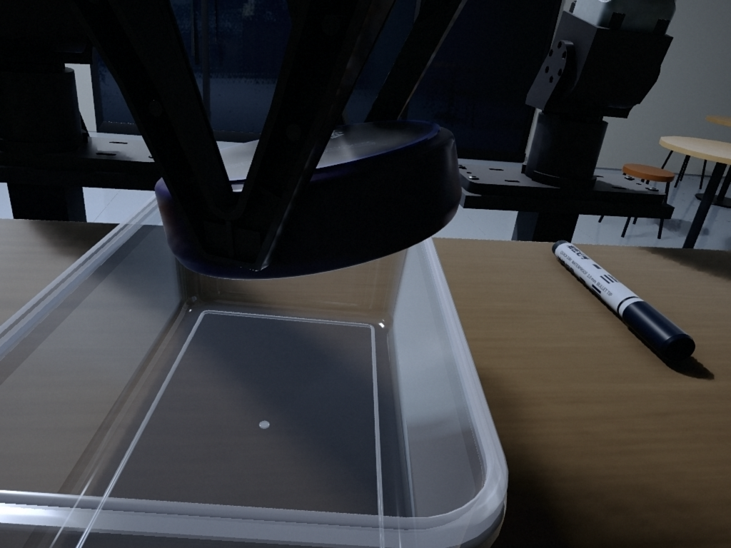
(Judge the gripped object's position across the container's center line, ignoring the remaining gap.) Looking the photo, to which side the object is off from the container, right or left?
Right

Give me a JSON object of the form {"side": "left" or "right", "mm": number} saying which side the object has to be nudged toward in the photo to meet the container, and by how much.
{"side": "left", "mm": 14.2}

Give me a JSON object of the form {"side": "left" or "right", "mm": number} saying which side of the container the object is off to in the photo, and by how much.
{"side": "right", "mm": 14.2}

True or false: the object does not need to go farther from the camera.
False

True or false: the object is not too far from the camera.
True

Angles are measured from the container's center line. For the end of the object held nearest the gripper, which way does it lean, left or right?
left

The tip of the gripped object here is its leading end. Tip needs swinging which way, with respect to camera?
Away from the camera.

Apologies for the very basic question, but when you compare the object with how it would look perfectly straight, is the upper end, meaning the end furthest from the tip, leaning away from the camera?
Yes
